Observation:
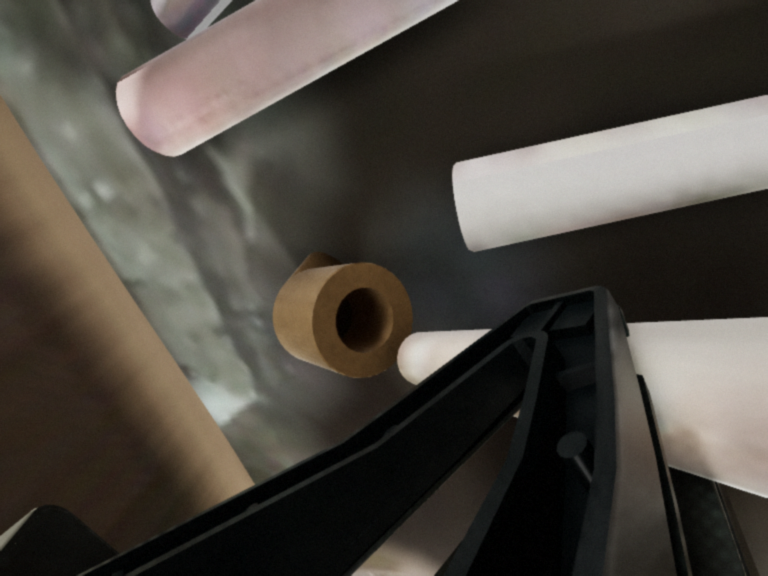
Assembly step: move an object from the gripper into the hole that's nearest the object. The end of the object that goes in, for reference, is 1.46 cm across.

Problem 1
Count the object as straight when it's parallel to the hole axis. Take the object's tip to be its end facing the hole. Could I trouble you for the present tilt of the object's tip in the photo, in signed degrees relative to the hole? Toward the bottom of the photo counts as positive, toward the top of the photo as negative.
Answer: +3°
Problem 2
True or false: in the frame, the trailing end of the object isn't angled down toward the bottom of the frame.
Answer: True
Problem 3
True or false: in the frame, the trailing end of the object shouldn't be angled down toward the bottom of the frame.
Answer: False
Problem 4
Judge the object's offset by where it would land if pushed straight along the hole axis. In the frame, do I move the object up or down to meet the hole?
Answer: up
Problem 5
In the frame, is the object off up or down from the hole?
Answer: down
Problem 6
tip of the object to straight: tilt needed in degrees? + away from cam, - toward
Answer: -7°
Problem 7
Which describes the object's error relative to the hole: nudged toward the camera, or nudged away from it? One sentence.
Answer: It's nudged away from the camera.
